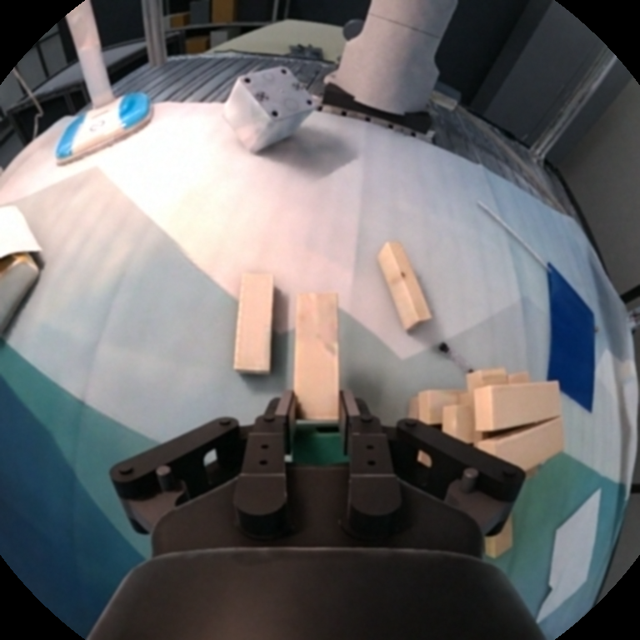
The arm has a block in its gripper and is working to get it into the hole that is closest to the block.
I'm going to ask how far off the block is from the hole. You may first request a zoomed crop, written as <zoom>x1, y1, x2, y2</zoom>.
<zoom>220, 280, 430, 490</zoom>
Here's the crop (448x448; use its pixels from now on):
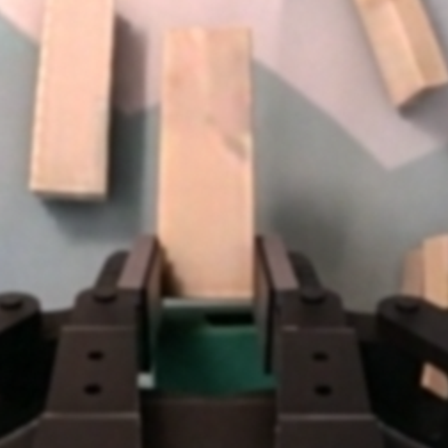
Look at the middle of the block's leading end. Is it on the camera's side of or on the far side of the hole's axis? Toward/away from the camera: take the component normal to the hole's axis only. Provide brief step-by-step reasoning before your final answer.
Leading end at [207, 298], hole at [253, 318]
Gap along the axis ≈ 6.4 mm
Pushed straight in, it lands at [206, 321]
Its miss has a component of 4.3 px towards the camera
Scale that way ≈ 0.88 px/mm
Offset = 4.3 / 0.88 = 4.9 mm
Answer: camera's side
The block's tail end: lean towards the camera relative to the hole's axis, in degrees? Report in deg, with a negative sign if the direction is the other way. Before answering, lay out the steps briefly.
If it were straight, the block would be seen about 78° from end-on
It's seen about 89° from end-on
Its tail end leans 89 - 78 = 11° away from the camera, so its leading end points towards the camera
Answer: -11
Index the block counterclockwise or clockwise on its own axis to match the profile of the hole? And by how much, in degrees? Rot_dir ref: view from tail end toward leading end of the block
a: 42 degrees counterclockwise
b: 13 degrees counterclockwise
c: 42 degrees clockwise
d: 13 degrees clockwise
b
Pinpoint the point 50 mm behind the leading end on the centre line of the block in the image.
[208, 118]
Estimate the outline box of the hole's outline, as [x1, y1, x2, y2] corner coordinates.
[202, 310, 307, 326]
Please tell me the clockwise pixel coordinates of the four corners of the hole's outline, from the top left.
[202, 313], [290, 310], [307, 322], [211, 326]
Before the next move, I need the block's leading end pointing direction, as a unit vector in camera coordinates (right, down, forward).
[-0.01, 0.94, -0.35]
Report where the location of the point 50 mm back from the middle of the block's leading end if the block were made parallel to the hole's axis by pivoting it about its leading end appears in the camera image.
[211, 111]
